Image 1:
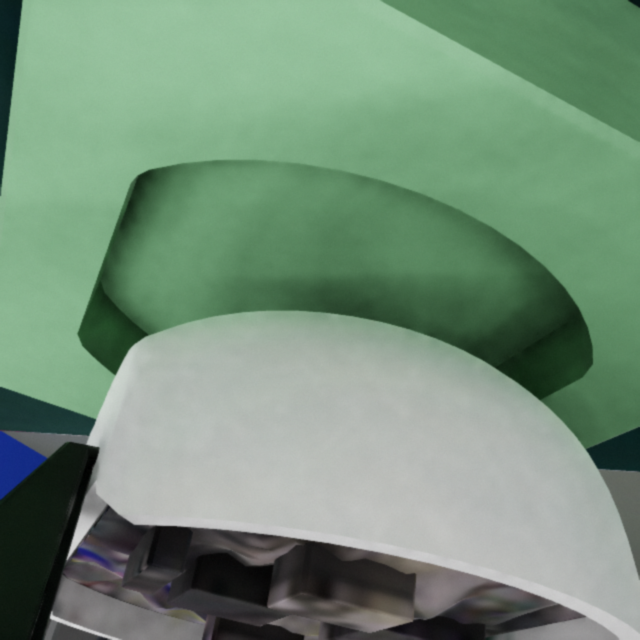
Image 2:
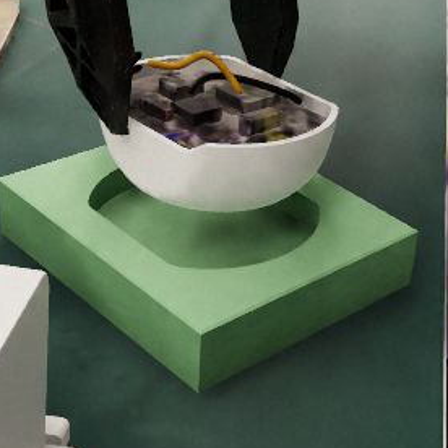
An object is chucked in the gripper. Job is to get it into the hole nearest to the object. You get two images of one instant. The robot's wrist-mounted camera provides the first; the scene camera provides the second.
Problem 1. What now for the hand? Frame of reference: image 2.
Swing the object's tail end 3° to the near side, pivoting on its leading end. Move the object 2.5 mm left and 3.9 mm to the near side. Then push it straight in.
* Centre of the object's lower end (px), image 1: (327, 425)
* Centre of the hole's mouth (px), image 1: (311, 354)
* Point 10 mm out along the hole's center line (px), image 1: (298, 411)
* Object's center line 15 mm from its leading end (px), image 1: (313, 525)
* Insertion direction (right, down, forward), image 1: [0.18, -0.83, 0.54]
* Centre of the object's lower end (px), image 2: (214, 172)
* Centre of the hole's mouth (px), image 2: (205, 204)
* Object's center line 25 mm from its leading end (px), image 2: (218, 106)
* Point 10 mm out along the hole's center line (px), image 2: (206, 180)
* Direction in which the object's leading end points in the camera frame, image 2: [-0.10, 0.87, 0.48]
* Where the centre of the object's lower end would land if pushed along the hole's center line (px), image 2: (213, 199)
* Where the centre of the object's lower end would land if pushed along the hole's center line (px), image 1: (340, 360)
